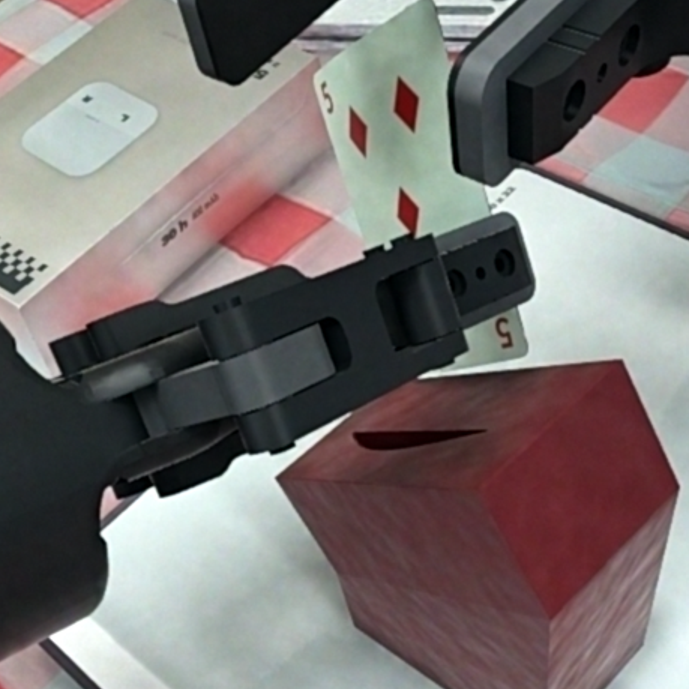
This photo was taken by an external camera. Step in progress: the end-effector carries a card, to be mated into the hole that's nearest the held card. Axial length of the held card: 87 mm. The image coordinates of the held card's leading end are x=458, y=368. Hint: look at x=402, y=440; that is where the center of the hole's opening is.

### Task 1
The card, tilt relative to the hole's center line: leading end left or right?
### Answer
left

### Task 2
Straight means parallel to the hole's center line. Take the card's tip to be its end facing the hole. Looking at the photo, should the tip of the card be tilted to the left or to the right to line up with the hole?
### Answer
To the right.

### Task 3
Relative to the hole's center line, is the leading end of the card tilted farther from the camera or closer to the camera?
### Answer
closer

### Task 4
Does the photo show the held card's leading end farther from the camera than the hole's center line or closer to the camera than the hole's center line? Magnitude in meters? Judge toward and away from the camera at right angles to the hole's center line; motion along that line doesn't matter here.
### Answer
0.018 m farther

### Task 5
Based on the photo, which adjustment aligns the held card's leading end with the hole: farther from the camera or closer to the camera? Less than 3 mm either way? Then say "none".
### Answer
closer

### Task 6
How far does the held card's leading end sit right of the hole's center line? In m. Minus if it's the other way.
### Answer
0.023

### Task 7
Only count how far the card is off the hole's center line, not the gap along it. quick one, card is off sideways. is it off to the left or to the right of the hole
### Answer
to the right
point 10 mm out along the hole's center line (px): x=384, y=409
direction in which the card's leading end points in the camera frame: [0.32, 0.91, 0.27]
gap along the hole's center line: 0.004 m
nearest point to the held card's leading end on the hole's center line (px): x=395, y=428
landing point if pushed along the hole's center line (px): x=465, y=380
